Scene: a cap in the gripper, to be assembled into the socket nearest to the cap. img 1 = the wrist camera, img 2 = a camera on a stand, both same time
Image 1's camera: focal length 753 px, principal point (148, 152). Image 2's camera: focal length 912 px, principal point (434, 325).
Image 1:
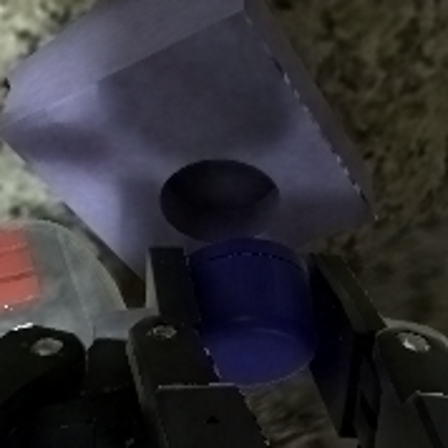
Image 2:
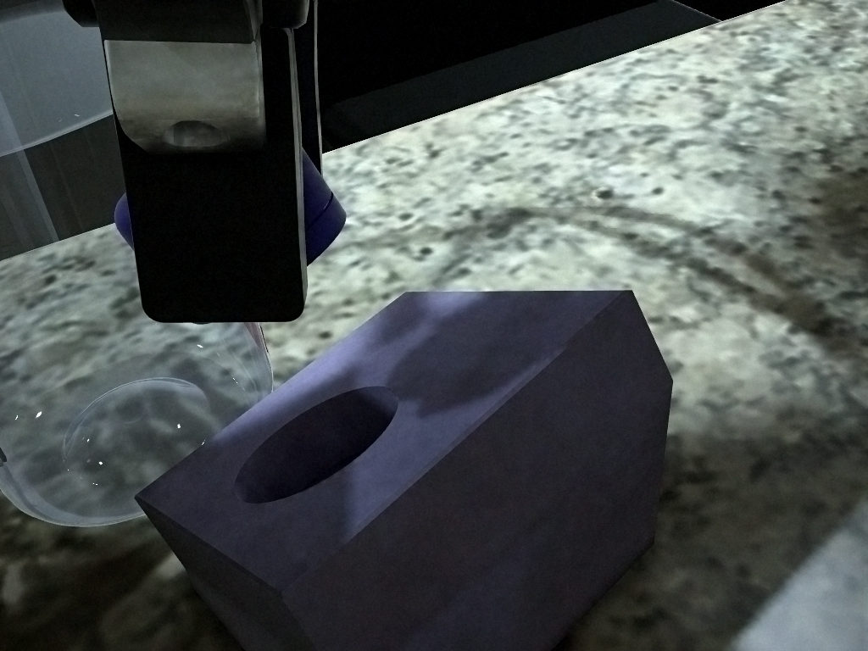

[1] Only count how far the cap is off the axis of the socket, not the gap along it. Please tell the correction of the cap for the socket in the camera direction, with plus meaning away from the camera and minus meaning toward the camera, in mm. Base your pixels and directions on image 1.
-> +9.4 mm

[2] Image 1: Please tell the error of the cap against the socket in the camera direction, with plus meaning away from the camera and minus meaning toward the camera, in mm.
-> -9.4 mm

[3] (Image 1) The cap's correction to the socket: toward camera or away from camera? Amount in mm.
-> Away from camera, 9.4 mm.

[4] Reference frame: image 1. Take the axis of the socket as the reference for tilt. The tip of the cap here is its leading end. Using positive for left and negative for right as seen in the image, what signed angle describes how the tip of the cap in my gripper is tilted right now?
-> 4°

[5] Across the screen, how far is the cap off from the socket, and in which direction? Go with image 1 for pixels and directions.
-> 5.2 mm to the right

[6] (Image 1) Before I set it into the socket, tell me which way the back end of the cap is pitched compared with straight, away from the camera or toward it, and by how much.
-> Away from the camera by 4°
